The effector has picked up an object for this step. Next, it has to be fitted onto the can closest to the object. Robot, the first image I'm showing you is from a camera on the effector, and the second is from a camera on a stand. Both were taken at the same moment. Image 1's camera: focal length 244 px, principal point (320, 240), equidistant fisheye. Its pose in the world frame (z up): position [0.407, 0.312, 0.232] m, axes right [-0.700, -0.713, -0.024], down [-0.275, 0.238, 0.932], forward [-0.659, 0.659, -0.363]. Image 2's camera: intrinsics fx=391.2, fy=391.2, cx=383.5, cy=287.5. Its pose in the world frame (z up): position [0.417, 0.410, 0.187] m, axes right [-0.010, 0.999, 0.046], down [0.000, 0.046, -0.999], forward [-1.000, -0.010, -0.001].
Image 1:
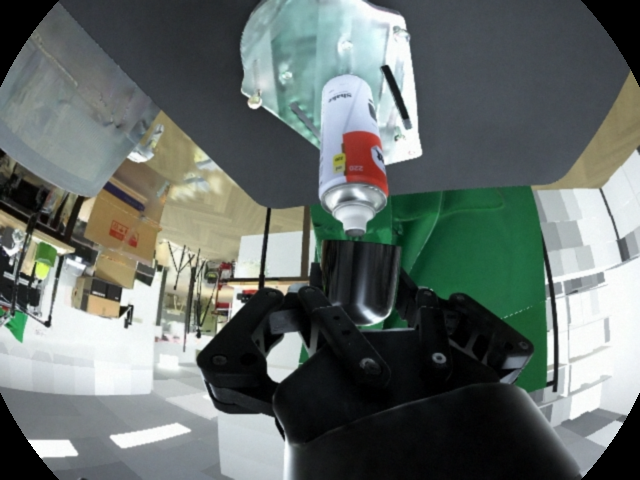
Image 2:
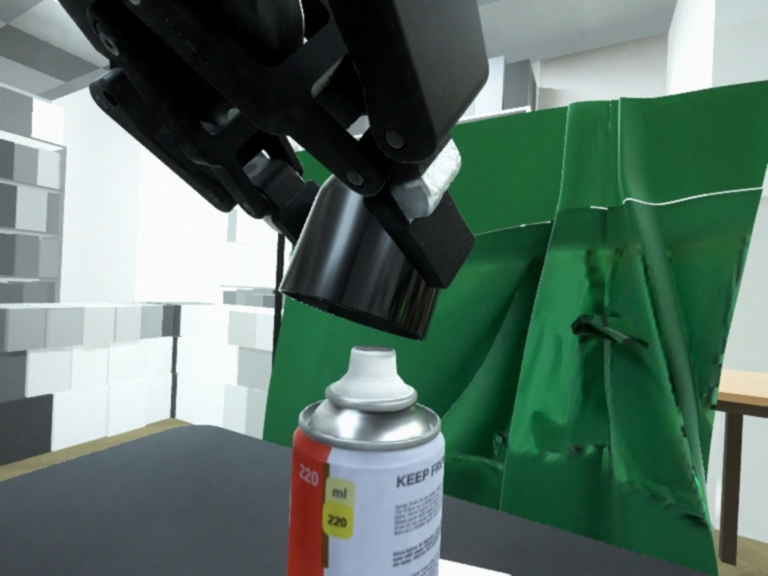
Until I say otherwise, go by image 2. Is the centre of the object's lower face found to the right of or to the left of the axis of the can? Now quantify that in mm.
left, 8 mm
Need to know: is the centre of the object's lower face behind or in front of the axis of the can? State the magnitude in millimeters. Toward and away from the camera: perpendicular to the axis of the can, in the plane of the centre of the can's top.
in front, 2 mm
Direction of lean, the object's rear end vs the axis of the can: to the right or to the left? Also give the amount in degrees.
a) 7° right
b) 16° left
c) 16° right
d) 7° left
c
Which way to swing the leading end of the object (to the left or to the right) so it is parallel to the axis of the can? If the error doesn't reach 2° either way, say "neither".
right
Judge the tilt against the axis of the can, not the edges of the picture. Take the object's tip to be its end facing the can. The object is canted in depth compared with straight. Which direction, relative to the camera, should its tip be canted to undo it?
Away from the camera
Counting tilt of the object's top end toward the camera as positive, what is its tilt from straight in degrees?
-9°
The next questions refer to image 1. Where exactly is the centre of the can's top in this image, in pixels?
(355, 232)
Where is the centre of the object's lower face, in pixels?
(362, 243)
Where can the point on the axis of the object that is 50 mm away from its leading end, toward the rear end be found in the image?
(354, 318)
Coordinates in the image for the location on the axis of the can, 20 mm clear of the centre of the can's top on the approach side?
(355, 260)
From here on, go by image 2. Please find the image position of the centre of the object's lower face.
(352, 316)
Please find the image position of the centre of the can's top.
(373, 347)
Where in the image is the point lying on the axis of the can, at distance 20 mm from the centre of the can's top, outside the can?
(376, 291)
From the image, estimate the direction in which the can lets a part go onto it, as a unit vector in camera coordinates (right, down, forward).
[-0.05, 1.00, 0.00]
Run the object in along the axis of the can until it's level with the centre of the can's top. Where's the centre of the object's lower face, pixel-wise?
(351, 348)
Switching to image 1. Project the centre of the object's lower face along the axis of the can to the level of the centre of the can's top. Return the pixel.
(361, 228)
